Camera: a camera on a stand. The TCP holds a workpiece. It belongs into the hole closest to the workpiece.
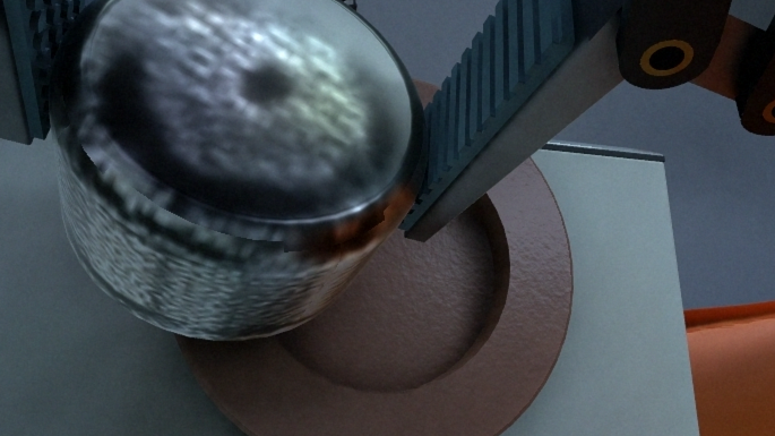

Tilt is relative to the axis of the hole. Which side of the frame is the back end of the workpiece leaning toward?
Right

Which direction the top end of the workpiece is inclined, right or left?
It is inclined to the right.

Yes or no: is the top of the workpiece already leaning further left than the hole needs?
no

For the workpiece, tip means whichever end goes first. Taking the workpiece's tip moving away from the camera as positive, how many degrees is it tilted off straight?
-13.0°

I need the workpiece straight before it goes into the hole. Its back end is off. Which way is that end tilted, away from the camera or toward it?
Away from the camera.

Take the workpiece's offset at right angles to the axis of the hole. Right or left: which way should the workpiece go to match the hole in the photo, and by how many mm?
Right, 37 mm
